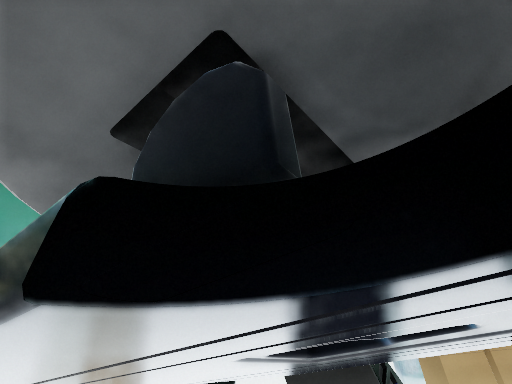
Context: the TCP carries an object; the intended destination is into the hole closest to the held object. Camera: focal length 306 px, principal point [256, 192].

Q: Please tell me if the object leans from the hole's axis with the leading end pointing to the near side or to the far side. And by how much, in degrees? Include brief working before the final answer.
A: If it were straight, the object would be seen about 58° from end-on
It's seen about 57° from end-on
Its back end leans 58 - 57 = 1° to the near side, so its leading end points to the far side
Answer: far side, 1°
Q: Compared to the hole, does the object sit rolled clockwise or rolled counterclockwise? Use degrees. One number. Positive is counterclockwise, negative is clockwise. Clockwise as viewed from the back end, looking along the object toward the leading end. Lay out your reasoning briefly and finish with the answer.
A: Across its leading end, its midline runs from [294, 193] to [337, 172]
Matched to the hole, that would run from [295, 193] to [337, 172]
So it's rolled about 1° clockwise
Answer: -1
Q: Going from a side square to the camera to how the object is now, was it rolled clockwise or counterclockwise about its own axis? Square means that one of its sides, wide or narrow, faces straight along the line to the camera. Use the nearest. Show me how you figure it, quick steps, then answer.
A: Across its leading end, its midline runs from [294, 193] to [337, 172]
Square to the camera, that would run from [291, 189] to [340, 177]
So it's rolled about 23° counterclockwise
Answer: counterclockwise
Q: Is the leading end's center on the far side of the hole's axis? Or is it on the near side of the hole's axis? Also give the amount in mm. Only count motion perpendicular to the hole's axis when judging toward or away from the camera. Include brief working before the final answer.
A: Leading end at [315, 183], hole at [293, 184]
Gap along the axis ≈ 2.5 mm
Pushed straight in, it lands at [313, 173]
Its miss has a component of 6.5 px to the near side
Scale that way ≈ 2.72 px/mm
Offset = 6.5 / 2.72 = 2.4 mm
Answer: near side, 2.4 mm
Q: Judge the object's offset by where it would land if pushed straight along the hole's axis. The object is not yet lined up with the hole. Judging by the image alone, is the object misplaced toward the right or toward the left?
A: Toward the right
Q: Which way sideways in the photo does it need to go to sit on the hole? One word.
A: left
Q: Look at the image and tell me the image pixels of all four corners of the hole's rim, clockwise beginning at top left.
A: [106, 133], [219, 25], [404, 214], [321, 243]
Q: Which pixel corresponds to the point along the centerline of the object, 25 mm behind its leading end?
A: [347, 319]
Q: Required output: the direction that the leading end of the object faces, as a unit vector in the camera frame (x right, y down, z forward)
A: [-0.08, -0.83, 0.55]
